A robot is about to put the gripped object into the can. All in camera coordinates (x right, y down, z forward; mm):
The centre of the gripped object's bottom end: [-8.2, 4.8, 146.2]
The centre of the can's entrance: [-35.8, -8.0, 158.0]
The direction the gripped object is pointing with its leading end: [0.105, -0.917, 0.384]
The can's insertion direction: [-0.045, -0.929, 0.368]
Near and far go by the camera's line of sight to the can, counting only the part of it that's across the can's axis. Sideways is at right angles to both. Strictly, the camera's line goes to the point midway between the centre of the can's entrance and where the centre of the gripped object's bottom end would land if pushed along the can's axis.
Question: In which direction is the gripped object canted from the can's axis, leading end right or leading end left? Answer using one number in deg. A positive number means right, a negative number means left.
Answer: 9
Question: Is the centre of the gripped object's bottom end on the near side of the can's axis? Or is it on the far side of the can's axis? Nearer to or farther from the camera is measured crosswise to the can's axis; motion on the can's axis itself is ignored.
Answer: Near side
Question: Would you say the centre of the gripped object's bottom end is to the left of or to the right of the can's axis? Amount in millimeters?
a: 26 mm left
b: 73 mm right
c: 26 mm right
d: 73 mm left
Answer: c
